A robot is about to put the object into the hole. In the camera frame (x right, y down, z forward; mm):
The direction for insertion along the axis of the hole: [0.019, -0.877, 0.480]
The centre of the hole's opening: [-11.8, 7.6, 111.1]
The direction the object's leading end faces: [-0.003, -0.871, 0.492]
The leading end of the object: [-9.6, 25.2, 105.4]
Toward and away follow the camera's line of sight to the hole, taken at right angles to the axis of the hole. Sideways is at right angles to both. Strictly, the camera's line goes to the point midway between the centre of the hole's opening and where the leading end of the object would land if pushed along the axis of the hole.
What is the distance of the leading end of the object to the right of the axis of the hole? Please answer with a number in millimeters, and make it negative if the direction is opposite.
2.9
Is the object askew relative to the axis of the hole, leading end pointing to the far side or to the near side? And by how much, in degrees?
Far side, 0.9°
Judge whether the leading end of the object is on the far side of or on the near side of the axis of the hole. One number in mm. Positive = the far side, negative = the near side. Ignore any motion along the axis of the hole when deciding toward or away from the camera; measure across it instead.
3.2
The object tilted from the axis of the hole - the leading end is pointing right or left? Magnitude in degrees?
Left, 1.2°
